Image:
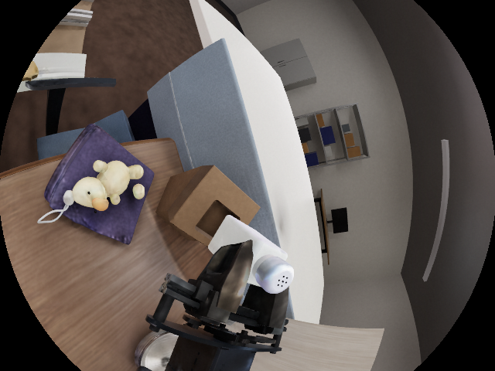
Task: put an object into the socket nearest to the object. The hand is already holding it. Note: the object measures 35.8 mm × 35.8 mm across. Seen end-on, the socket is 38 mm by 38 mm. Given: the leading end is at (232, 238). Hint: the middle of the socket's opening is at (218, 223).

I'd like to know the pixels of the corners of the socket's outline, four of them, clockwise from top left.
(216, 198), (241, 218), (221, 246), (193, 228)
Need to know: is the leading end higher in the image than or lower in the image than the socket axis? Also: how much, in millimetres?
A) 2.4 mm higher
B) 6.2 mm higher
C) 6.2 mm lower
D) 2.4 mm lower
C
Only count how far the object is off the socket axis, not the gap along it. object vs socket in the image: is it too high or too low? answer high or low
low
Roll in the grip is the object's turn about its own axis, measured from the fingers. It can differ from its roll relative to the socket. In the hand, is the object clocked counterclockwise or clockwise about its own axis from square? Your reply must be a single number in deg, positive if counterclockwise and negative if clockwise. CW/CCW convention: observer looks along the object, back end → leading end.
7
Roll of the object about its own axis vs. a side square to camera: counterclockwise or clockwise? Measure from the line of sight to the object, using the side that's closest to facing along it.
Counterclockwise
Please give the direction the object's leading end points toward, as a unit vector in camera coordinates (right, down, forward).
[-0.44, -0.06, 0.90]
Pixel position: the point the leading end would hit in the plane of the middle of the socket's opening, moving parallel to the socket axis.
(221, 228)
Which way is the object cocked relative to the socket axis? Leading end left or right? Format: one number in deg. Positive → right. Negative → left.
3
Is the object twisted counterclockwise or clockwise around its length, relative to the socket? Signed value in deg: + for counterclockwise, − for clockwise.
6
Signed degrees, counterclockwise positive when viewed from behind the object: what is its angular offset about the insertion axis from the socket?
+6
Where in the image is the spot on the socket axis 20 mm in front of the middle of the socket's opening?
(225, 229)
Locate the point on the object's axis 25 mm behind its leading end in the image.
(243, 249)
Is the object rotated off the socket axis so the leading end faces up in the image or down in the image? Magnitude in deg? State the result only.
Down, 2 degrees
